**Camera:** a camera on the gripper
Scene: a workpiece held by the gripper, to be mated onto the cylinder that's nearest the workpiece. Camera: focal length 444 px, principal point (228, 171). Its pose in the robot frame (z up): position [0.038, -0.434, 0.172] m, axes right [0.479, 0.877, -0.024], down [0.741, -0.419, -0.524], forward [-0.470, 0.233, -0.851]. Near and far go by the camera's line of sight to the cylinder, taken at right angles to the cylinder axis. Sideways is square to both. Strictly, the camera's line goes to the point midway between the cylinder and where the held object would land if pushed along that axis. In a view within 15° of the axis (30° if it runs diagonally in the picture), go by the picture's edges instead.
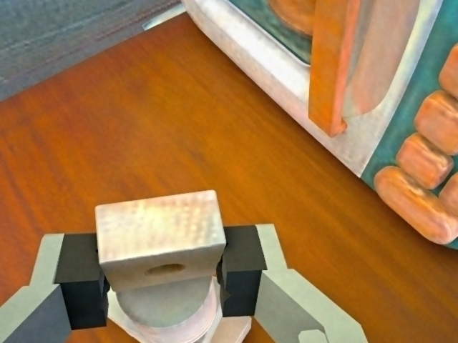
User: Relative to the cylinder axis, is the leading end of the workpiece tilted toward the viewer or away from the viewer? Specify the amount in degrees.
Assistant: Away, 7°

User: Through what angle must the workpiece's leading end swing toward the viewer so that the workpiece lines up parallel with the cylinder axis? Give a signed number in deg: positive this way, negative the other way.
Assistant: +7

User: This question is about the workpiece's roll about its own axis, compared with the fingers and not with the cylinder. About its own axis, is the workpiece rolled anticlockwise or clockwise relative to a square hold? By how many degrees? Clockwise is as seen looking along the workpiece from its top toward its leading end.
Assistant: Anticlockwise, 6°

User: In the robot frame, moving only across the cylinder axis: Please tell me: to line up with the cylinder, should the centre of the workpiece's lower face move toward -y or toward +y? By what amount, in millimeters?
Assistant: -y, 2.0 mm

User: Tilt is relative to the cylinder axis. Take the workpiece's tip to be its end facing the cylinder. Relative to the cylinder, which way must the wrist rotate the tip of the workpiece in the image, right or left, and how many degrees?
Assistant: Right, 6 degrees

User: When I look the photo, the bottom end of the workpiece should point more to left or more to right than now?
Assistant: right

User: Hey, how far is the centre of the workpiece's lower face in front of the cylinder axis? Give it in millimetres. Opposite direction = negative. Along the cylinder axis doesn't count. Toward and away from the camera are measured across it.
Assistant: -3.6

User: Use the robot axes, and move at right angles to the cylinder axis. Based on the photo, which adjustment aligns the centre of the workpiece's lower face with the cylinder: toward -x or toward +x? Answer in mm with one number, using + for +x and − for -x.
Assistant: +3.5

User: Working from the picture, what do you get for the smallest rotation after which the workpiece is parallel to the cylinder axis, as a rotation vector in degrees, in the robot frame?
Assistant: [5, -7, 0]

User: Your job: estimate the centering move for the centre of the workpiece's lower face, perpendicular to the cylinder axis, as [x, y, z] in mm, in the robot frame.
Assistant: [3.5, -2.0, 0.0]

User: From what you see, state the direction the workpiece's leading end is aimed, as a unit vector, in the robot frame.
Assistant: [-0.13, -0.09, -0.99]

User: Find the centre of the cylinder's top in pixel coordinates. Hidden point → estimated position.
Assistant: (163, 278)

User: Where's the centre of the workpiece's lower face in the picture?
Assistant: (162, 259)

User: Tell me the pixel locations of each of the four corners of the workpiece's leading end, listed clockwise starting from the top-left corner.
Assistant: (108, 243), (206, 228), (215, 275), (112, 293)

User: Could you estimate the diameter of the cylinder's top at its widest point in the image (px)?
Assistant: 101 px

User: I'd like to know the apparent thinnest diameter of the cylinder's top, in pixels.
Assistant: 92 px

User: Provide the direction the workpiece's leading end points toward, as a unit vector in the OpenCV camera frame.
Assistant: [-0.12, 0.46, 0.88]

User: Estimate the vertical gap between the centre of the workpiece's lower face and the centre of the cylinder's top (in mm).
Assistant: 5.0 mm

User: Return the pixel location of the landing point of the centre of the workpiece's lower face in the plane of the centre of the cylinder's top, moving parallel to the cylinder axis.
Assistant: (164, 265)
